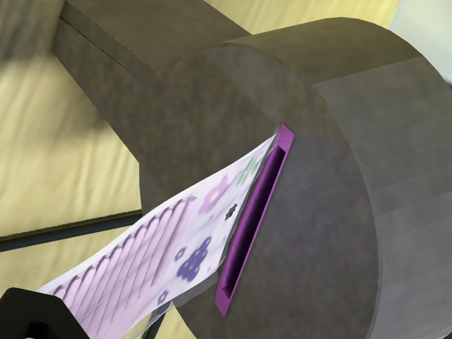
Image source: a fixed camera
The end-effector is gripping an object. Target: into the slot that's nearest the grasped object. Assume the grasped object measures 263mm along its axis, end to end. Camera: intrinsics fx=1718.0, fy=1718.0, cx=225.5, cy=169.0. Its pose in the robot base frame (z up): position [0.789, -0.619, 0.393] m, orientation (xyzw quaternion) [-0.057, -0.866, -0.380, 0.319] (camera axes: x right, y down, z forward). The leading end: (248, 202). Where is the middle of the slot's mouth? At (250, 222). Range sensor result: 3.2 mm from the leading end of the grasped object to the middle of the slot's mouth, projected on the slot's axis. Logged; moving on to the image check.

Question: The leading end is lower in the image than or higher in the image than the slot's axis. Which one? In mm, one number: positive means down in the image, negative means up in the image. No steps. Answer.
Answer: -6.4
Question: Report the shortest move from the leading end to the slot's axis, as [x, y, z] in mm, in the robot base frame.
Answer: [1.5, 8.6, 1.3]
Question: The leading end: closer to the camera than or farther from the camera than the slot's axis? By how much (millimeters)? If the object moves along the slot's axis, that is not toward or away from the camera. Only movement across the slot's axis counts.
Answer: 6.0 mm closer
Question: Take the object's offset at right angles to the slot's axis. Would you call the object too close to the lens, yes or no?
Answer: Yes
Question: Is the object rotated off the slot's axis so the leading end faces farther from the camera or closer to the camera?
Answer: farther
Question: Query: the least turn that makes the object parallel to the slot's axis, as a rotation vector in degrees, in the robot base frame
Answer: [3, 19, 5]
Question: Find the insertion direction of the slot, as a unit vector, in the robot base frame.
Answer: [-0.99, 0.17, 0.00]
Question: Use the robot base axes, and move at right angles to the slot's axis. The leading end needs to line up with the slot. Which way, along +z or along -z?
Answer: +z
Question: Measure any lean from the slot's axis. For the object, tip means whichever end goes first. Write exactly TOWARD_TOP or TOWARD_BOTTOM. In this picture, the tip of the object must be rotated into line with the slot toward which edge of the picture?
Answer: TOWARD_BOTTOM
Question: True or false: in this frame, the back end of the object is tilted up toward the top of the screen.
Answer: False
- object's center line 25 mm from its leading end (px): (210, 230)
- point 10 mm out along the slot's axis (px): (227, 229)
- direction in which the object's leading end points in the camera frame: [0.49, -0.34, 0.80]
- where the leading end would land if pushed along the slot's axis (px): (255, 200)
